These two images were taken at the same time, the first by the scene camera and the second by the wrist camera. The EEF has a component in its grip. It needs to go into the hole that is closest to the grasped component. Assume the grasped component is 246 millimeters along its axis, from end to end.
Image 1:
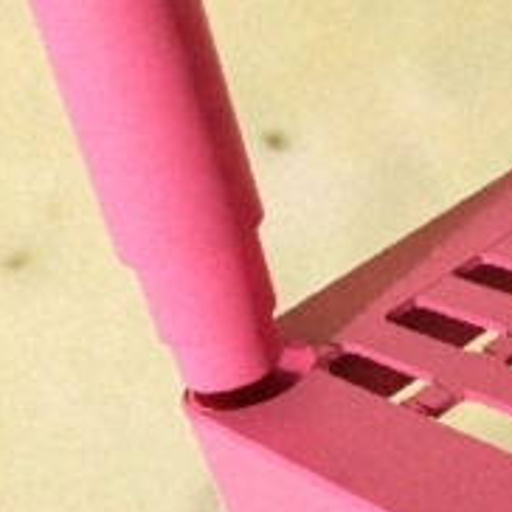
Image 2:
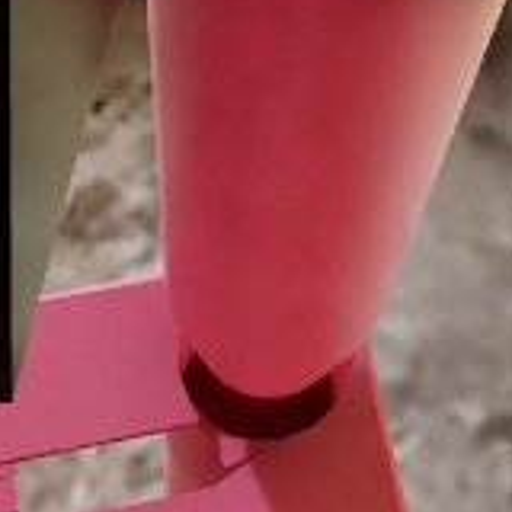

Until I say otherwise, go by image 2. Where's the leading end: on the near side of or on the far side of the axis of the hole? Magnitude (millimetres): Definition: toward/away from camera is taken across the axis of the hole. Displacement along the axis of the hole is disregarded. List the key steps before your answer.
Image 2: leading end at (269, 325), hole at (264, 355)
Image 1: leading end at (231, 362), hole at (253, 374)
Let g be the gap along the axis, d the offset away from image 2's camera, and s the offset to the right in image 2
s ≈ -0.1 mm
In image 2 it looks 3.7 mm out along the axis: 0.28 g + 0.96 d = 3.7
In image 1 it looks 3.1 mm out along the axis: 0.88 g - 0.02 d + 0.47 s = 3.1
Solving: g = 3.6 mm, d = 2.8 mm
Answer: far side, 2.8 mm
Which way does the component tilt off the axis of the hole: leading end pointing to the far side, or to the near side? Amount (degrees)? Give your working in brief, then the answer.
If it were straight, the component would be seen about 17° from end-on
It's seen about 14° from end-on
Its top leans 17 - 14 = 3° to the near side, so its leading end points to the far side
Answer: far side, 3°
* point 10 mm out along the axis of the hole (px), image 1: (234, 324)
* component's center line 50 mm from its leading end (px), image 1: (141, 83)
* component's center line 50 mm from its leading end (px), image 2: (289, 199)
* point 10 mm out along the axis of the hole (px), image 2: (268, 332)
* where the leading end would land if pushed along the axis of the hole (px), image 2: (267, 334)
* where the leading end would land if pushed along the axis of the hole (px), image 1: (238, 381)
